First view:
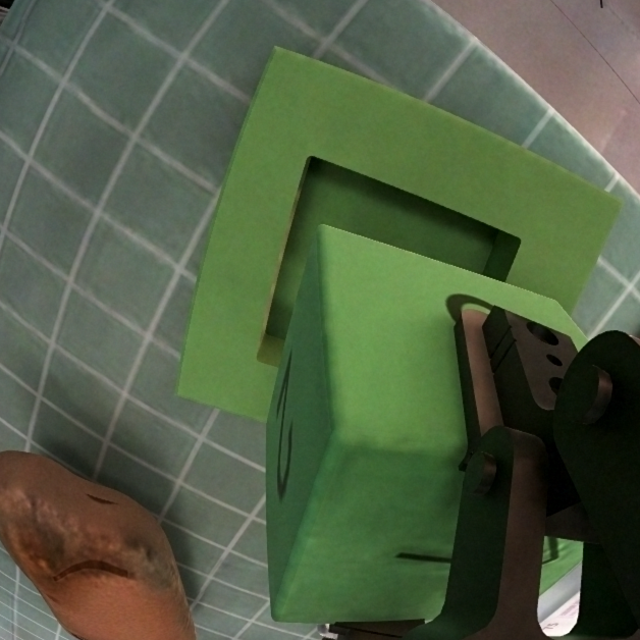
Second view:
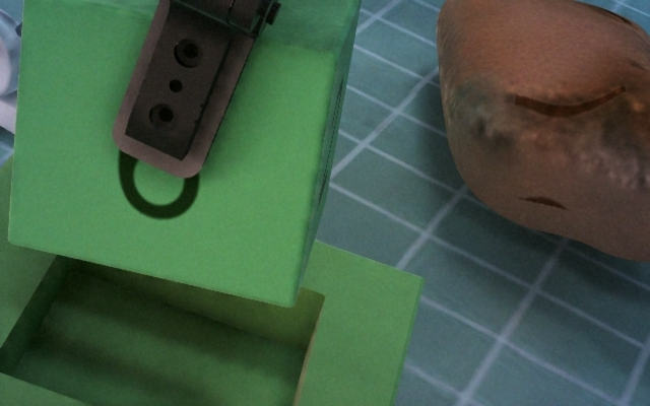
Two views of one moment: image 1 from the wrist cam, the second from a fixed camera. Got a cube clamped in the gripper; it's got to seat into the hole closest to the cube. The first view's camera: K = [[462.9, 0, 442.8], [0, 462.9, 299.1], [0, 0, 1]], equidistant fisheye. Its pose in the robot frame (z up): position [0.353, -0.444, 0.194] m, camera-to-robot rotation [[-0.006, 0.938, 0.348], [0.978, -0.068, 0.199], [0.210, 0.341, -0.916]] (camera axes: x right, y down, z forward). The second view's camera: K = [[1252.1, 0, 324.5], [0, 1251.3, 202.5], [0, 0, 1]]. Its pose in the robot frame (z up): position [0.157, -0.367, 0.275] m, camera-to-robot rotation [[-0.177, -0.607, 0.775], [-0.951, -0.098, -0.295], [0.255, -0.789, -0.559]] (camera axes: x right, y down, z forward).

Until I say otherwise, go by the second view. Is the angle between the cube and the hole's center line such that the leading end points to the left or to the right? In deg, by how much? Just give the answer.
Right, 6°

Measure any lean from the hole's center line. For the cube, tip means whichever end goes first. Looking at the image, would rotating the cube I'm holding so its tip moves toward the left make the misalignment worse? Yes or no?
No

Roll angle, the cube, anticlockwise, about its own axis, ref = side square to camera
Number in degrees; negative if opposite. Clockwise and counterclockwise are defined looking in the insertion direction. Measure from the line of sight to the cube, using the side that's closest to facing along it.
-13

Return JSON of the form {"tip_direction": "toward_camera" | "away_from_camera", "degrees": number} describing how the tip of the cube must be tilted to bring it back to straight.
{"tip_direction": "away_from_camera", "degrees": 11}

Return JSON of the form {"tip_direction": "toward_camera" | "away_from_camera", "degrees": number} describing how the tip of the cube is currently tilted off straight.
{"tip_direction": "toward_camera", "degrees": 11}

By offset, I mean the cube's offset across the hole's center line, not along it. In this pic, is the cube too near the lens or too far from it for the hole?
Too far

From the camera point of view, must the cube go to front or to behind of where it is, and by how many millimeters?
To front, 8.2 mm

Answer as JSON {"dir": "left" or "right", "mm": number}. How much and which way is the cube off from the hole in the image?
{"dir": "left", "mm": 4.9}

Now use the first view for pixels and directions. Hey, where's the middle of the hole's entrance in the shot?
(385, 299)

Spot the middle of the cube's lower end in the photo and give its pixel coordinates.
(406, 363)

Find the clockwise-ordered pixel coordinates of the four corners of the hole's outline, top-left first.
(309, 154), (529, 241), (448, 413), (245, 357)

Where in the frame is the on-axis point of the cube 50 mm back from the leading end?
(453, 511)

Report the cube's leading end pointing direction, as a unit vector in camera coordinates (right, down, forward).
[-0.26, -0.53, 0.81]

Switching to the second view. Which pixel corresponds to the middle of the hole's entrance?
(172, 329)

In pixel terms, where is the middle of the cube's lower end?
(180, 222)

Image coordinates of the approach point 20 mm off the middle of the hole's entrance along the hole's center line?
(187, 274)

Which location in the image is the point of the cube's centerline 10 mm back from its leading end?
(185, 187)

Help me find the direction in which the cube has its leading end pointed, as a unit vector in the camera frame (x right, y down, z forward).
[-0.16, 0.90, 0.39]

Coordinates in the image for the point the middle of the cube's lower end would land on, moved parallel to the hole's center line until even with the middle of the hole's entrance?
(160, 306)

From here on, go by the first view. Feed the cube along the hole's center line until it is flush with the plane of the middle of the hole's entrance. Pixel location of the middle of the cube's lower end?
(394, 323)

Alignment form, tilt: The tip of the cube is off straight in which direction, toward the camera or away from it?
The tip is off straight by 13° toward the camera.

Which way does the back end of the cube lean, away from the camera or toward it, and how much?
Away from the camera, 13 degrees.

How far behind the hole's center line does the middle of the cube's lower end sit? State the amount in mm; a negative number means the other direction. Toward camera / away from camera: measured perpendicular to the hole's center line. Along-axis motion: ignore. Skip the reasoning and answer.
9.6
